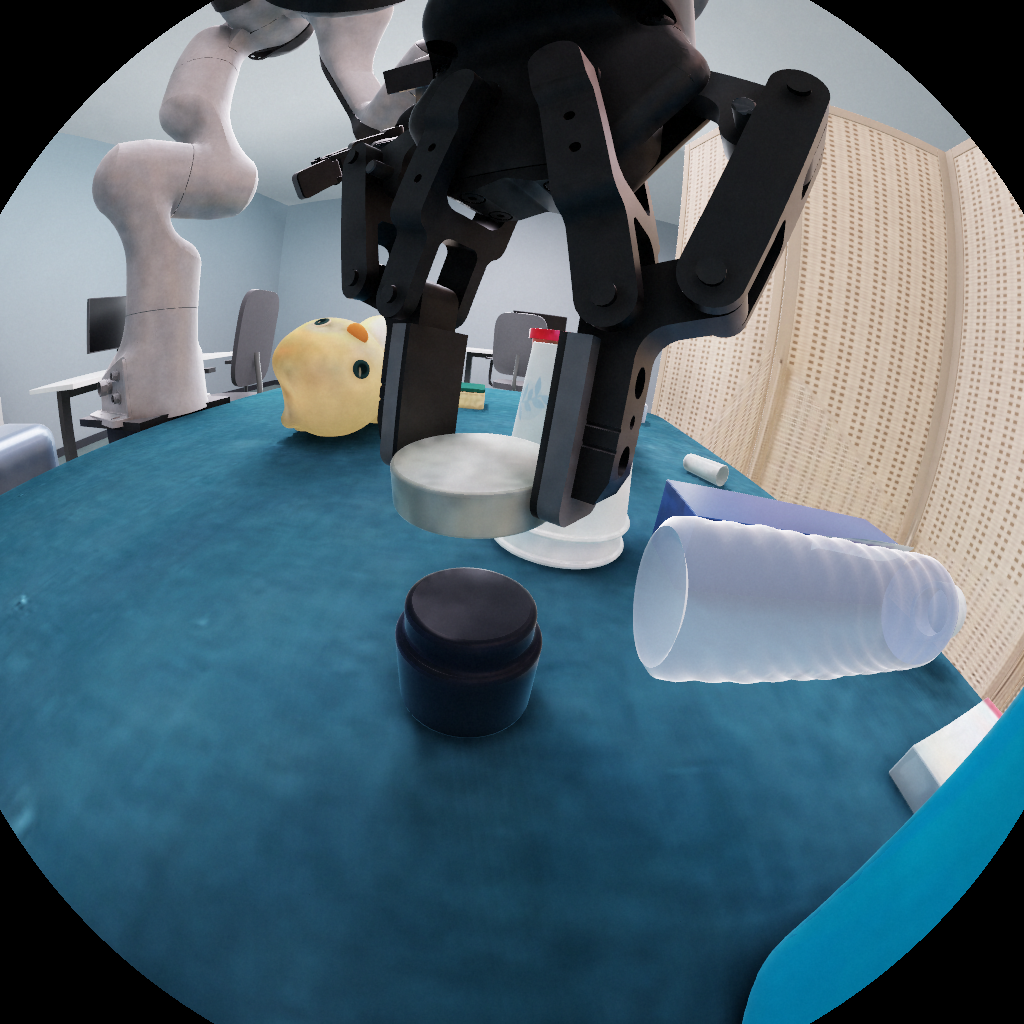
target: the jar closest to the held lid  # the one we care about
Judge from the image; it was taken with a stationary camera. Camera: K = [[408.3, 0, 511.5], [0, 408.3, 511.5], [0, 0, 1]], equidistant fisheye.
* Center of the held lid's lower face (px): (475, 496)
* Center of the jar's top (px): (471, 600)
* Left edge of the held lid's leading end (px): (394, 494)
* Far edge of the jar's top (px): (474, 565)
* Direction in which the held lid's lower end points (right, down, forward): [-0.06, 0.88, 0.47]
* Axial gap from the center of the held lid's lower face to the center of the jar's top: 26 mm
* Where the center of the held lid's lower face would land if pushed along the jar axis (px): (468, 585)
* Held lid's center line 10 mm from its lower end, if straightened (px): (479, 457)
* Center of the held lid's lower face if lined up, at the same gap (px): (479, 508)
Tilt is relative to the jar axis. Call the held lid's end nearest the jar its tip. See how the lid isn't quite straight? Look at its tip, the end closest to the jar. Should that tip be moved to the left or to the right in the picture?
Left
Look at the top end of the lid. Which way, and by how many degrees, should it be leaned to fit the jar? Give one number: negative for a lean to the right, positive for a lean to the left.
-3.7°
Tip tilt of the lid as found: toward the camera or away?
As found, the tip is tilted 3.9° away from the camera.
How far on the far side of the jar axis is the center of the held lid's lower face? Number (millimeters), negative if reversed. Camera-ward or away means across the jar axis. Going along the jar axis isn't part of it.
7
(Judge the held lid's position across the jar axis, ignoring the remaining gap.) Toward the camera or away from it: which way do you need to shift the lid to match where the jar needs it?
Toward
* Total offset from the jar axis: 7 mm
